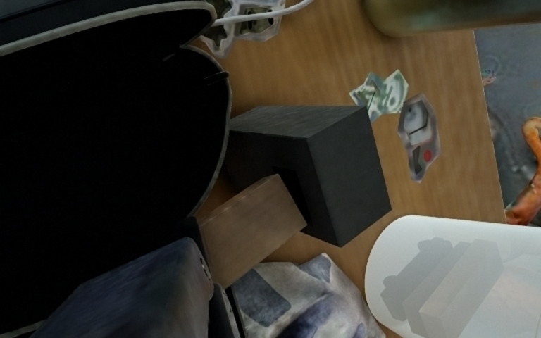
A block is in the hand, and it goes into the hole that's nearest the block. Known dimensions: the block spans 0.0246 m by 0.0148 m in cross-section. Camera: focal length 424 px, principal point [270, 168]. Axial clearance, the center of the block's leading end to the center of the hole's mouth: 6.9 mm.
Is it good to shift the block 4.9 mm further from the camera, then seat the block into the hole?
Not yet. Swing the block's back end 3 degrees toward the top of the picture, pivoting on its leading end. Turn it 16 degrees clockwise, as seen from its back end. Then make that move, and slide it straight in.
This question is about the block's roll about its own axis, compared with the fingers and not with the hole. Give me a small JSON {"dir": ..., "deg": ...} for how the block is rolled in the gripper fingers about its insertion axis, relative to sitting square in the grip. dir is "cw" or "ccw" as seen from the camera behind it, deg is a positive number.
{"dir": "ccw", "deg": 27}
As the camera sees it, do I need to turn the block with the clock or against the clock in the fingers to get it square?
with
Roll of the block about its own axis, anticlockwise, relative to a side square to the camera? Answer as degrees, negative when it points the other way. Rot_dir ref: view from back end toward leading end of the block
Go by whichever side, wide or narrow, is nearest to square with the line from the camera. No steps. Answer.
-13
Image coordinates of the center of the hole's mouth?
[292, 195]
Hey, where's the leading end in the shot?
[284, 200]
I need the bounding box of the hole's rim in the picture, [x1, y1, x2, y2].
[271, 165, 314, 227]
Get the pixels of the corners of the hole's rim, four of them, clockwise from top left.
[271, 165], [295, 170], [314, 227], [289, 218]
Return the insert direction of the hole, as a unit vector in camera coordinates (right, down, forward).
[0.77, -0.44, 0.45]
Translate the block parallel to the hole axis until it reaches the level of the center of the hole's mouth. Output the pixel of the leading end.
[297, 192]
